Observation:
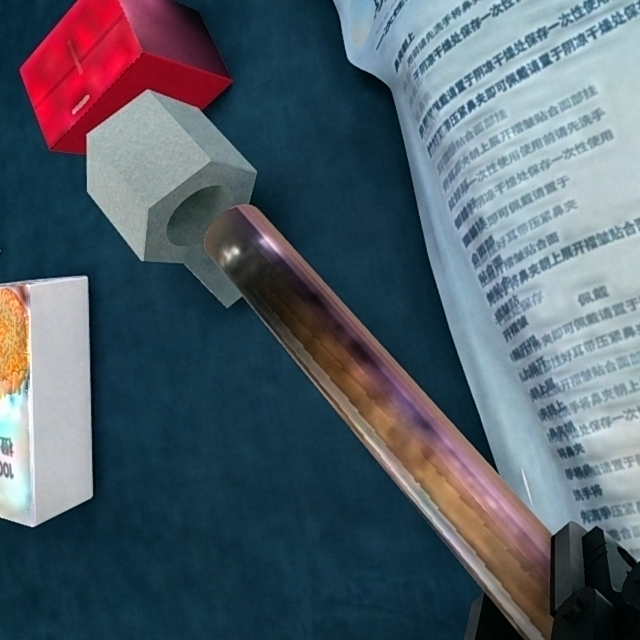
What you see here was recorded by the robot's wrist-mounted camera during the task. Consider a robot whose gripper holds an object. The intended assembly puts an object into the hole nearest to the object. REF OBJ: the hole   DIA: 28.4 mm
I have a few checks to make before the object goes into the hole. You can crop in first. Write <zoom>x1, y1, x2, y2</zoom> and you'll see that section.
<zoom>40, 90, 360, 410</zoom>
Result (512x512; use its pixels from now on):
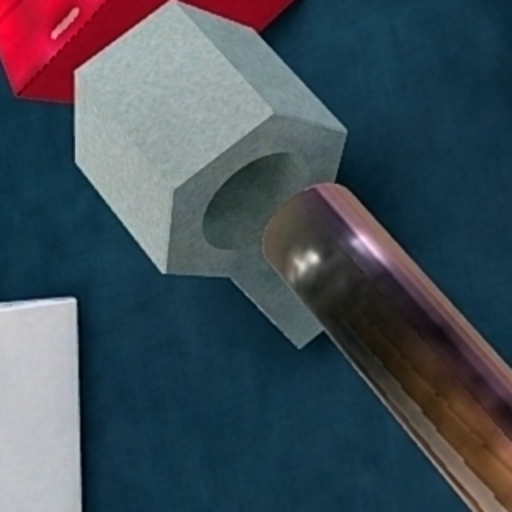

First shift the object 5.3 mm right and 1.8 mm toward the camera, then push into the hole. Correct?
No. That move goes the wrong way. Tilt the object's tail end 4° away from the camera, pivoting on its leading end. Move the object 5.3 mm left and 1.8 mm toward the camera. Then guide it straight in.
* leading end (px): (305, 222)
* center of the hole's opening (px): (257, 202)
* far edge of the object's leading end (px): (324, 245)
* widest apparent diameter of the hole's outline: 127 px
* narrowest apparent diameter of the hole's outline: 71 px
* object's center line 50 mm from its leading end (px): (440, 378)
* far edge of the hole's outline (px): (279, 227)
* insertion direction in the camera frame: [-0.62, -0.71, 0.33]
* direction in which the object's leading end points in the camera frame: [-0.60, -0.69, 0.40]
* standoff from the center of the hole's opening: 10.8 mm
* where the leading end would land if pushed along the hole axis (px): (278, 191)
